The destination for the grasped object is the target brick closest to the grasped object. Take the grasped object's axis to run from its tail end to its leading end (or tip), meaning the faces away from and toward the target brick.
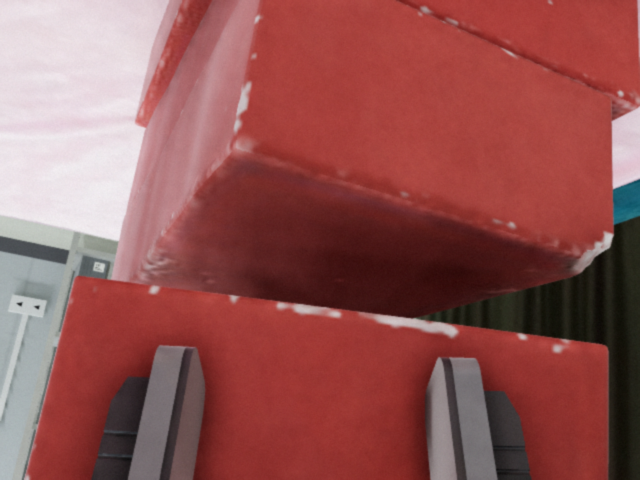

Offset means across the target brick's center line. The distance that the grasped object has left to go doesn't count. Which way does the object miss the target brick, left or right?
right
